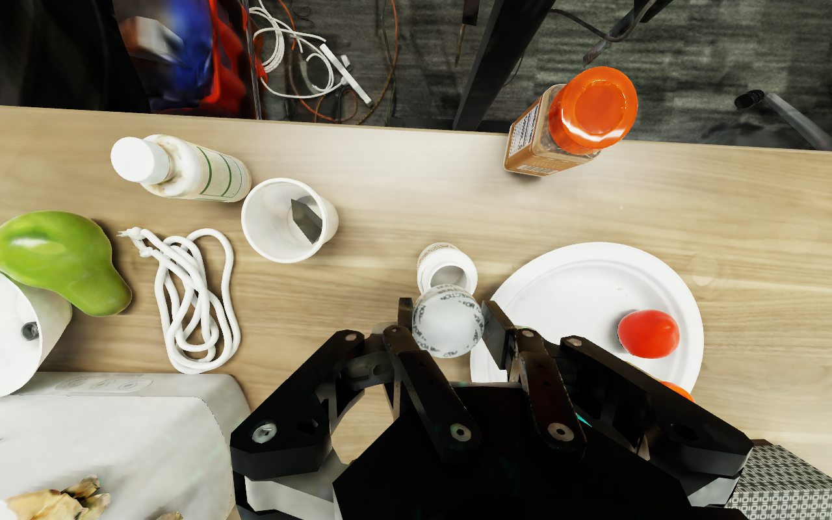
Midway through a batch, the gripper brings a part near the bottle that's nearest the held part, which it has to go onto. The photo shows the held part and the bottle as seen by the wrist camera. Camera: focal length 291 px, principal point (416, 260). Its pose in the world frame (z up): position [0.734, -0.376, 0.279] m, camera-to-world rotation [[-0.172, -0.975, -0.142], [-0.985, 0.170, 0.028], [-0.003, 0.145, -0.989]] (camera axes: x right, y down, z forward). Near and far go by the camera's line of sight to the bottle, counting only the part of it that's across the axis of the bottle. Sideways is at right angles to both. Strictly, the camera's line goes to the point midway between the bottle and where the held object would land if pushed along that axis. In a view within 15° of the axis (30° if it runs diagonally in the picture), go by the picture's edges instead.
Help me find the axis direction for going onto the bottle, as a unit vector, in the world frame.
[0.00, 0.00, -1.00]
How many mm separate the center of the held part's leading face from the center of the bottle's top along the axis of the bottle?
Can't tell exactly when looking along the axis: probably 27 to 48 mm. A side view would help.
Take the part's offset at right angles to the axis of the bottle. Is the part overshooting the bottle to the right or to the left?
left
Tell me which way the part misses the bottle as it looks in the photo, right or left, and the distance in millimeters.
Left, 9.9 millimeters
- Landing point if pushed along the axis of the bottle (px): (440, 299)
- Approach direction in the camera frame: [0.00, -0.14, 0.99]
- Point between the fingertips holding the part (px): (444, 312)
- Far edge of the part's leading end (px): (455, 340)
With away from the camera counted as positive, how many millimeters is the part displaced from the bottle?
6.9 mm
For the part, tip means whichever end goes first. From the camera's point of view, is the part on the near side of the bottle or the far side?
The far side.
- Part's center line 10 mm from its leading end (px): (447, 321)
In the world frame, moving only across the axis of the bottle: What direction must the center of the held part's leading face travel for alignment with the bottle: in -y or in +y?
-y
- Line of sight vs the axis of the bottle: 14.8°
